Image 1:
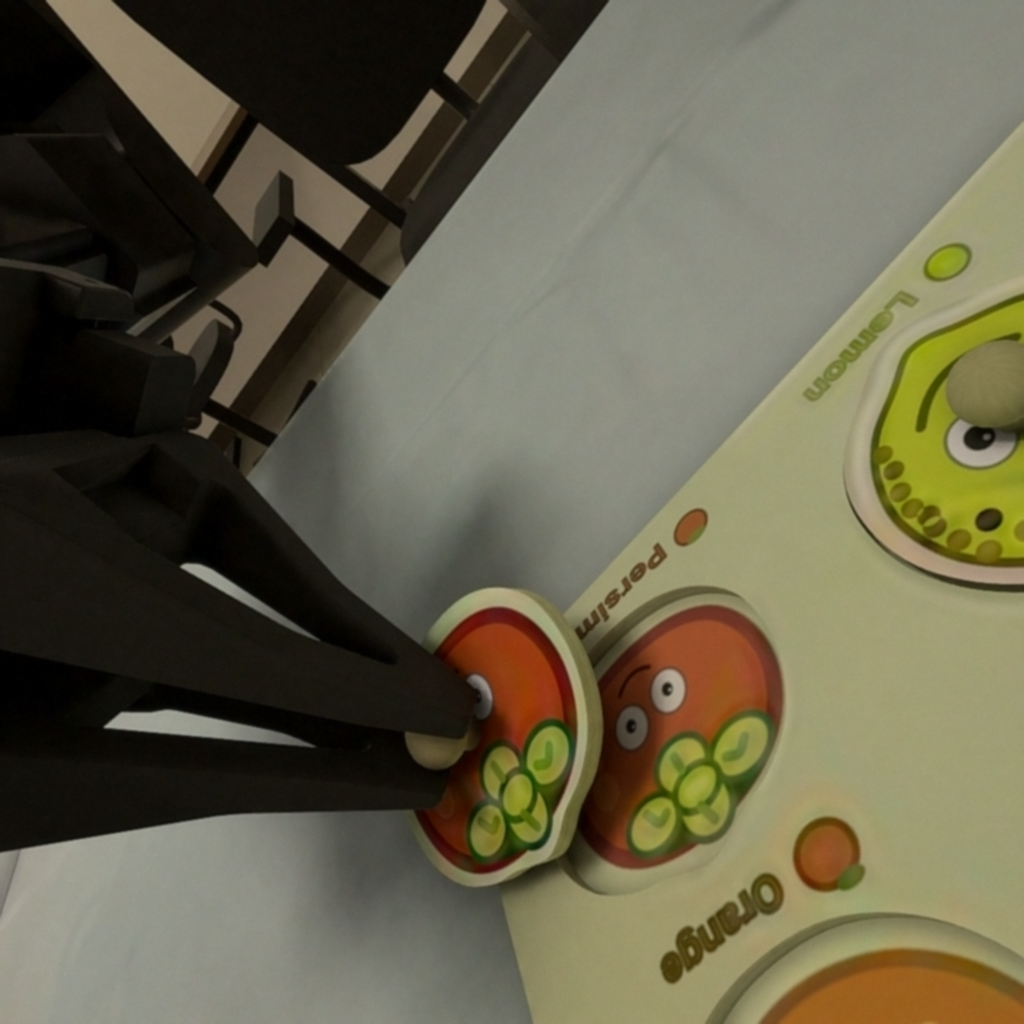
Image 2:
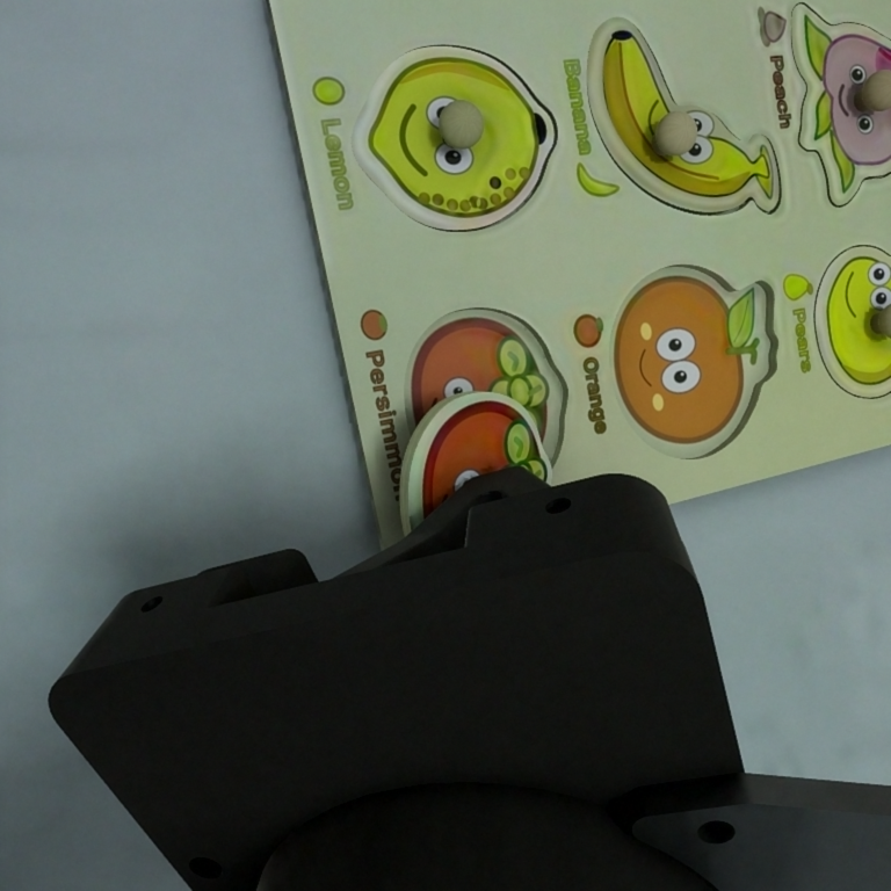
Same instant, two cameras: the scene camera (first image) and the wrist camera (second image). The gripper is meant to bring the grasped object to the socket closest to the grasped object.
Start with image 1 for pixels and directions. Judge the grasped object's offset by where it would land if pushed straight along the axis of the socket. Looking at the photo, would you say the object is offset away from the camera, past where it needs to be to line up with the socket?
Yes
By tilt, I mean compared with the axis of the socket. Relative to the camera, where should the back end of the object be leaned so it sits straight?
Away from the camera
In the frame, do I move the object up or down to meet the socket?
up
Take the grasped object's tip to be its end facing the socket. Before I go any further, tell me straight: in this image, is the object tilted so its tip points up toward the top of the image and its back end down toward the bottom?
Yes
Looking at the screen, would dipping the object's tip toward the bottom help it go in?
Yes
